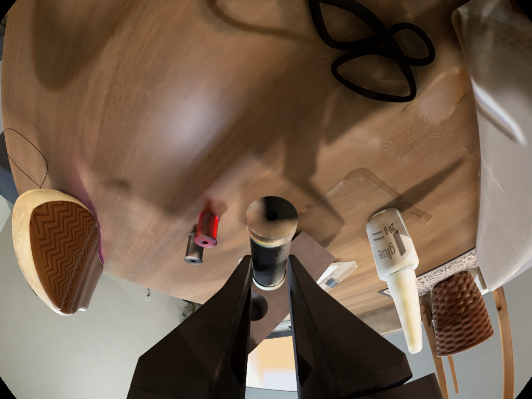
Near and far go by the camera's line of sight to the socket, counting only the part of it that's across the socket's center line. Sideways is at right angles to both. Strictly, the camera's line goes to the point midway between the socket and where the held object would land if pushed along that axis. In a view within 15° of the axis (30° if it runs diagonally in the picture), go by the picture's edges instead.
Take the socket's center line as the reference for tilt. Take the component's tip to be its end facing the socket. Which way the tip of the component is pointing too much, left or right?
It points too much to the right.
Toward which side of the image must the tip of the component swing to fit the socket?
Left
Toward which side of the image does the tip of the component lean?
Right
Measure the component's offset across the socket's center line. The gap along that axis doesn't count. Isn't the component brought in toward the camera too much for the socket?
No
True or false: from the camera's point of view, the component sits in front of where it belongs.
False
